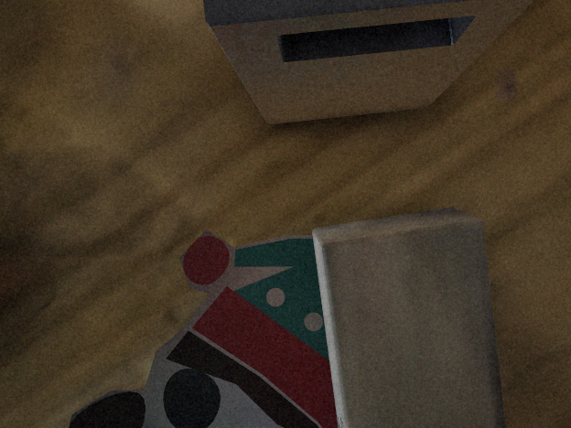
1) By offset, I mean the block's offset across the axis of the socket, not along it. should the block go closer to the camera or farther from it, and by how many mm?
closer to the camera, 15 mm
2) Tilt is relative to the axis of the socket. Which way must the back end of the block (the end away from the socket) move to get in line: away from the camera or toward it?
Toward it
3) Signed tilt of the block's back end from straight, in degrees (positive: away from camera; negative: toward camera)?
+9°
